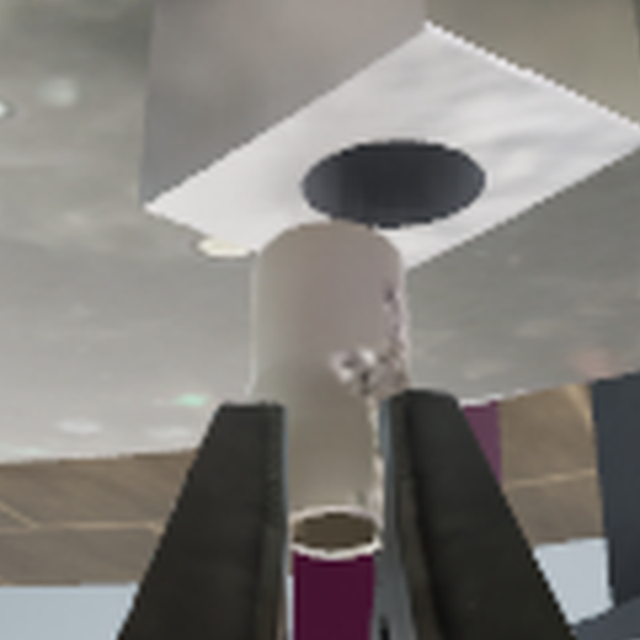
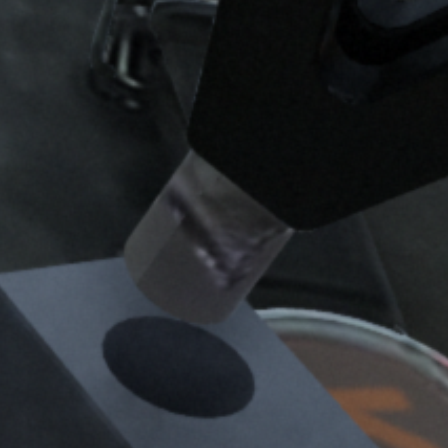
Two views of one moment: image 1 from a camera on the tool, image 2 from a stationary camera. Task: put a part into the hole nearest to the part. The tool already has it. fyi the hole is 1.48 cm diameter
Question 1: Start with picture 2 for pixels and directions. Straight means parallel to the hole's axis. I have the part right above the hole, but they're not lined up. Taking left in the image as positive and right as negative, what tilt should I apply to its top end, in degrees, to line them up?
12.7°
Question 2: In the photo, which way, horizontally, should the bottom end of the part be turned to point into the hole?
Right
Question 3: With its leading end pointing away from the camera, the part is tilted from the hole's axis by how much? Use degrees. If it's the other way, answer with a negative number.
+1.1
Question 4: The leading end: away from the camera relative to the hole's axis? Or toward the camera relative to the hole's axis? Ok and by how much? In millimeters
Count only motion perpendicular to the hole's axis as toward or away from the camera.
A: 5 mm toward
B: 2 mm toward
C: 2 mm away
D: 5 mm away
D
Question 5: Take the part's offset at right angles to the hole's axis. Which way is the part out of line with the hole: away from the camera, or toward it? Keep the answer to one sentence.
It is out of line away from the camera.
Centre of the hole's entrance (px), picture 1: (393, 186)
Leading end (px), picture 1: (329, 264)
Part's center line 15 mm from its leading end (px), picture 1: (331, 417)
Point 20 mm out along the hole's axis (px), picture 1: (402, 416)
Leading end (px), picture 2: (177, 280)
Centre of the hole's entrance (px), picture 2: (178, 366)
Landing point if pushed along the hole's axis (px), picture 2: (160, 325)
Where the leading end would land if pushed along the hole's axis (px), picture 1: (328, 206)
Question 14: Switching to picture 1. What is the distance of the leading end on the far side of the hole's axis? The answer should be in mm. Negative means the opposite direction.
+3
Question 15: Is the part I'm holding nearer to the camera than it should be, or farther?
It's farther than it should be.
